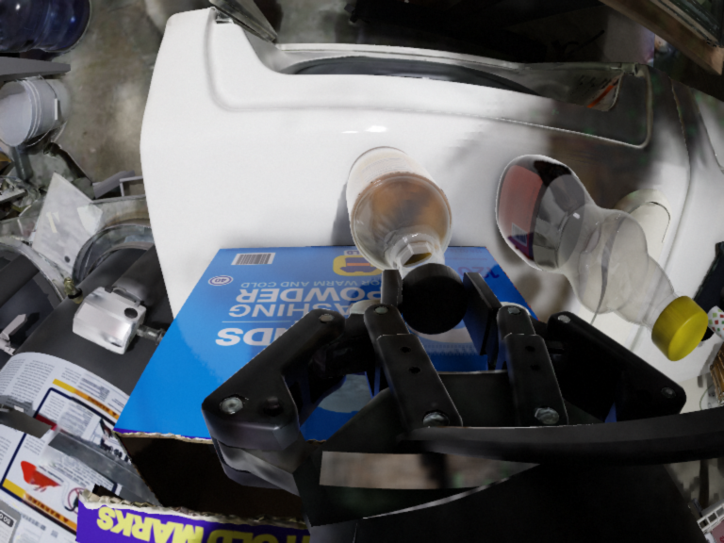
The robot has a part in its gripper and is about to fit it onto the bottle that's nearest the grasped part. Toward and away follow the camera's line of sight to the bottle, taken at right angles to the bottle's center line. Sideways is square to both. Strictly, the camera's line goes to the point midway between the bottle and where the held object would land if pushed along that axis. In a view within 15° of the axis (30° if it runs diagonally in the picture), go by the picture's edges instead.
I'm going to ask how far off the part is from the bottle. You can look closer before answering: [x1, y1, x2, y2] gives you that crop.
[380, 230, 490, 340]
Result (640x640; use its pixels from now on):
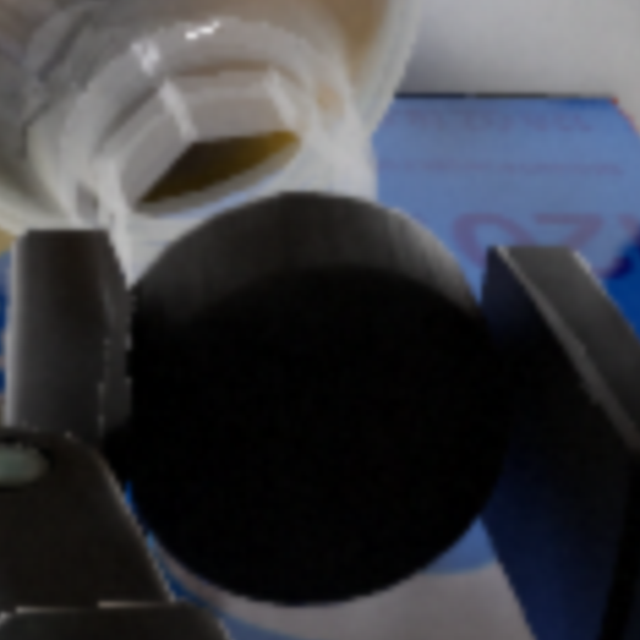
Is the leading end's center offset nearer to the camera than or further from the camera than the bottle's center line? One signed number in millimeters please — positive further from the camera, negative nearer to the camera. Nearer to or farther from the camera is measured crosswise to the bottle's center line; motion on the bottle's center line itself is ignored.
0.3
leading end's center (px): [296, 365]
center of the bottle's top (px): [246, 242]
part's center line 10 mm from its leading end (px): [316, 428]
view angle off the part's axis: 30 degrees
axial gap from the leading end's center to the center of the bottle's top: 19.8 mm
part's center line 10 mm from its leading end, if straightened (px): [323, 435]
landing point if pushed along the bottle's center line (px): [248, 245]
